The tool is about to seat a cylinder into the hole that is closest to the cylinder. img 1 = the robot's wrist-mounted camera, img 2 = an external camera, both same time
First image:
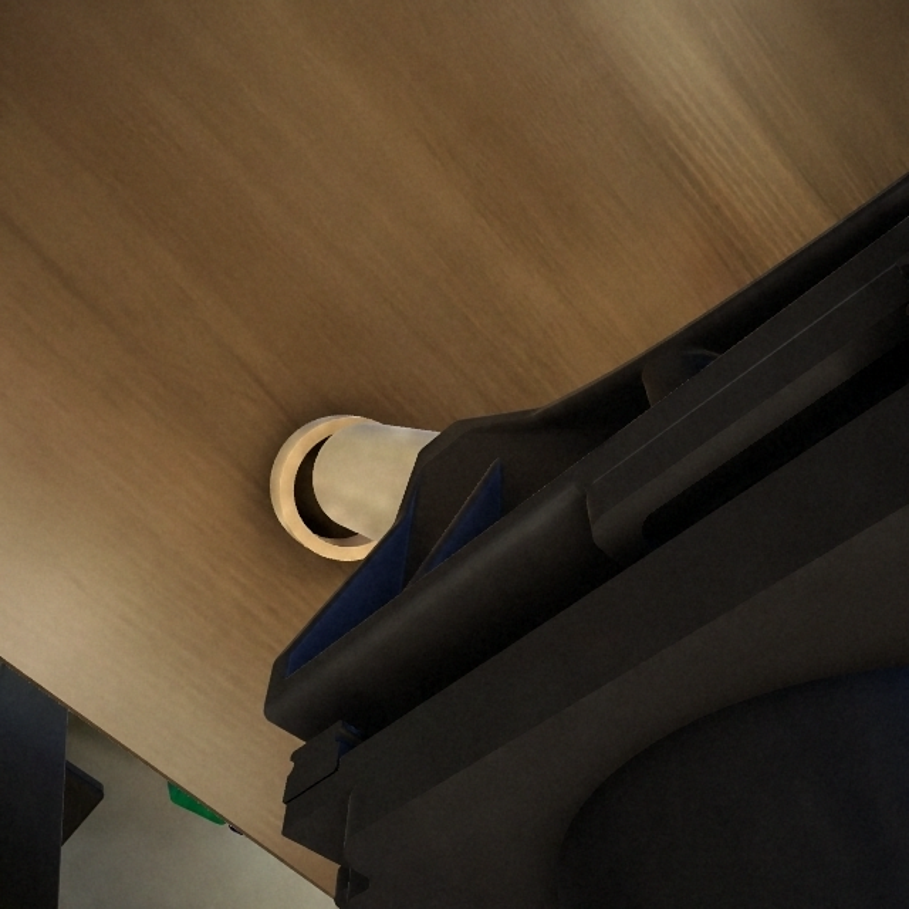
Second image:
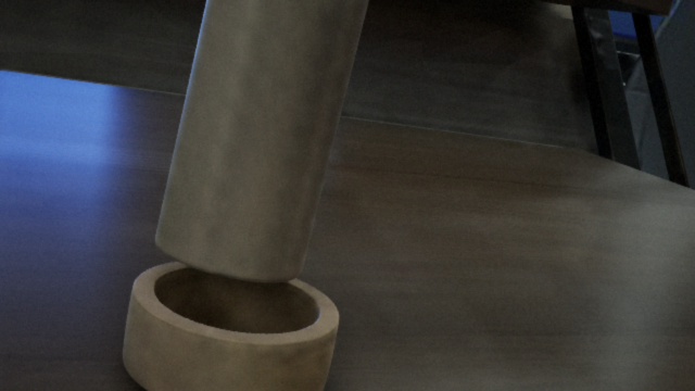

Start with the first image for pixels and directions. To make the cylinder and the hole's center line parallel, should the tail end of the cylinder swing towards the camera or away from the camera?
towards
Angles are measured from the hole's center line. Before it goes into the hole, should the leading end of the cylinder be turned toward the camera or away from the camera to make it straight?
away
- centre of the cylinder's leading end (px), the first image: [363, 476]
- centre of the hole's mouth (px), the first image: [352, 489]
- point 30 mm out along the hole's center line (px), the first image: [384, 501]
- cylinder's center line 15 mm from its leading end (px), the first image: [384, 482]
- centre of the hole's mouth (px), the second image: [238, 296]
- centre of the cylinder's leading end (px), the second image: [228, 257]
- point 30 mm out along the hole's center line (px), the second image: [266, 148]
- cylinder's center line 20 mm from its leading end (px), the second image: [252, 159]
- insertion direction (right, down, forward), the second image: [-0.20, 0.95, 0.22]
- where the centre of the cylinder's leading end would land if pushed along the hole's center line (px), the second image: [223, 288]
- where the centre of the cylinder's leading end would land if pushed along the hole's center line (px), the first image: [357, 473]
